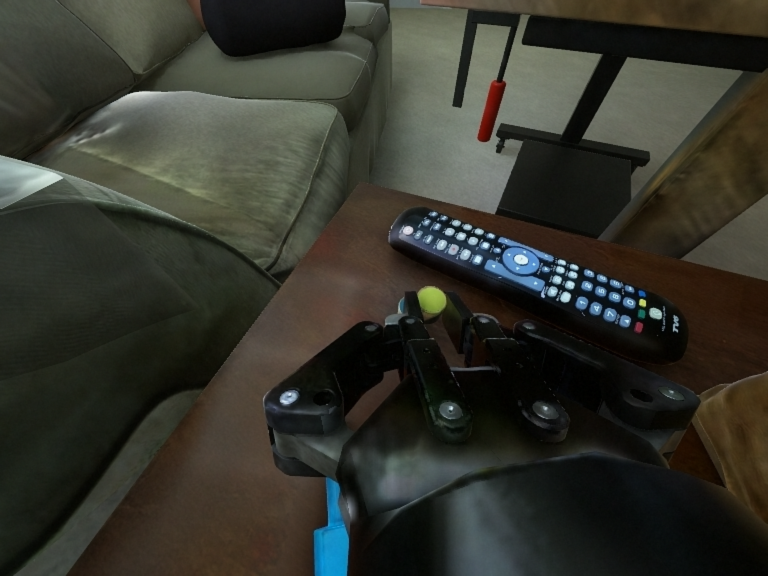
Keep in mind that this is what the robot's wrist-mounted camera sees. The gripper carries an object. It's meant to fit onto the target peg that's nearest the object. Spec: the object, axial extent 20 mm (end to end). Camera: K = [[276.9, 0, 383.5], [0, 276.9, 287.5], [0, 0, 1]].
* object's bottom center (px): (426, 311)
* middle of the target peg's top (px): (411, 305)
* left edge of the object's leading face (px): (412, 308)
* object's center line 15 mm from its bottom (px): (430, 302)
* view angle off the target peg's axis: 32°
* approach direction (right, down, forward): [0.00, 0.57, 0.82]
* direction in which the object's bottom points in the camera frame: [-0.02, 0.45, 0.89]
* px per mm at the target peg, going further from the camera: 1.3
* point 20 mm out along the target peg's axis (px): (414, 288)
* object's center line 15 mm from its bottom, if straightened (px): (429, 298)
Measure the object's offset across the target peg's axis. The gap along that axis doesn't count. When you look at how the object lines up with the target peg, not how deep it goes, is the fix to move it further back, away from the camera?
Yes
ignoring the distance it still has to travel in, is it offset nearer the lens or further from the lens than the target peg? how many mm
nearer the lens, 3.6 mm
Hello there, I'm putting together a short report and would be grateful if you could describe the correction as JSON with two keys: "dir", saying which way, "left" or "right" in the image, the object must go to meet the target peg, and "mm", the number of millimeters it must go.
{"dir": "left", "mm": 10.4}
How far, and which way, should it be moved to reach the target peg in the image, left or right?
10.4 mm left
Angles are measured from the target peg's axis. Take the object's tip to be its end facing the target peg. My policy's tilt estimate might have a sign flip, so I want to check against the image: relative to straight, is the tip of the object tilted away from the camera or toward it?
The tip is tilted away from the camera.
